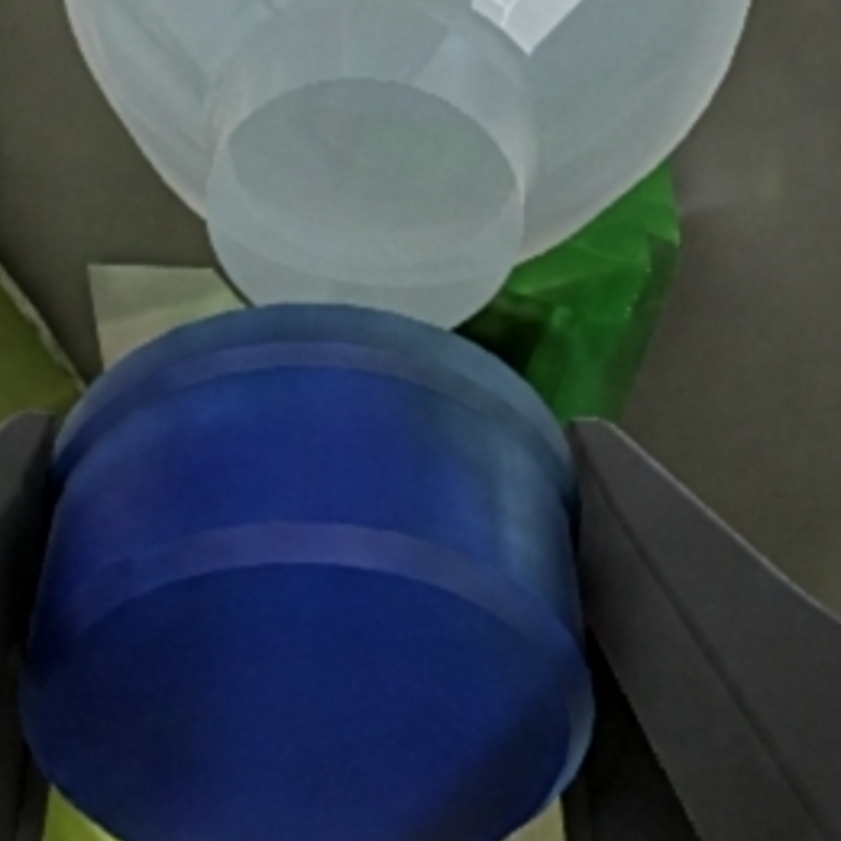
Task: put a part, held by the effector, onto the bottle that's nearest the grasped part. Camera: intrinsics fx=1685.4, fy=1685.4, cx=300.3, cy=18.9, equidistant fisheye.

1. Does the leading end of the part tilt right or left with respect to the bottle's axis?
left
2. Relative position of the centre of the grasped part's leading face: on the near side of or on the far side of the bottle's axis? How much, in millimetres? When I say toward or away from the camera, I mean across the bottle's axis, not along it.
far side, 3 mm
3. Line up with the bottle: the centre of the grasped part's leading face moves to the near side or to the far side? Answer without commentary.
near side
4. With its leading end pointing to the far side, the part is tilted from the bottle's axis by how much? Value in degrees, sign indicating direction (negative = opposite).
1
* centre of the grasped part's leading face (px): (312, 518)
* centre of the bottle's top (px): (363, 219)
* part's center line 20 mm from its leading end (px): (304, 748)
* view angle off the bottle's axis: 33°
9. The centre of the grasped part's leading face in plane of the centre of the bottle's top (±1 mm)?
no
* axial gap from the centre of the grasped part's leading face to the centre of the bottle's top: 33 mm
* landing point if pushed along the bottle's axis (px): (354, 244)
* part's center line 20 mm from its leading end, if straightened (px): (275, 750)
